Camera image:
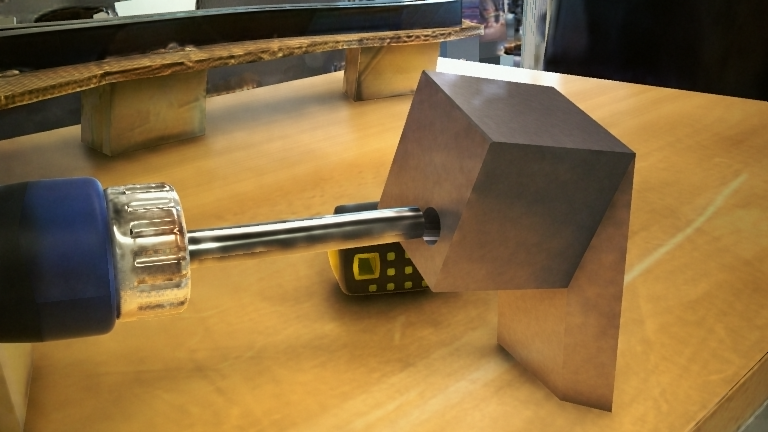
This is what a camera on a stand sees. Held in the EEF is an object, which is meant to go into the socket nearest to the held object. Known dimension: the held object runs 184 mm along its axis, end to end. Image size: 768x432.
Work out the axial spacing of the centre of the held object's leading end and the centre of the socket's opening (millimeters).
1 mm
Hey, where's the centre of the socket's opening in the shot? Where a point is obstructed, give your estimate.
[430, 226]
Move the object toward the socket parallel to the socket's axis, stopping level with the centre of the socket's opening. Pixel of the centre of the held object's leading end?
[420, 222]
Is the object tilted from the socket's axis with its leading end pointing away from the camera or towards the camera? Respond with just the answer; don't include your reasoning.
towards
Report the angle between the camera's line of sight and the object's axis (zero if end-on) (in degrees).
64°
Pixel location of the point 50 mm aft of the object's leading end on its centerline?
[210, 243]
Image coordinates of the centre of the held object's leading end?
[417, 222]
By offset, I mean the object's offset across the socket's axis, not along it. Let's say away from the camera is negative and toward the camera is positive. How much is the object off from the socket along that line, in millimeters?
-5 mm
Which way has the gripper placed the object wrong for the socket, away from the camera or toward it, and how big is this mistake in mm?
Away from the camera, 5 mm.
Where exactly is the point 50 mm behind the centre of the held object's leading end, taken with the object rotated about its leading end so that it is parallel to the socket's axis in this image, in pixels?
[213, 218]
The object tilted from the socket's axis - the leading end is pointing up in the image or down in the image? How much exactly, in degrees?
up, 6°
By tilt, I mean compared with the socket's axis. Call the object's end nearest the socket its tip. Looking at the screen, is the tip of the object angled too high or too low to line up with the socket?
Too high
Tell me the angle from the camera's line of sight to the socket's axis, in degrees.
59°
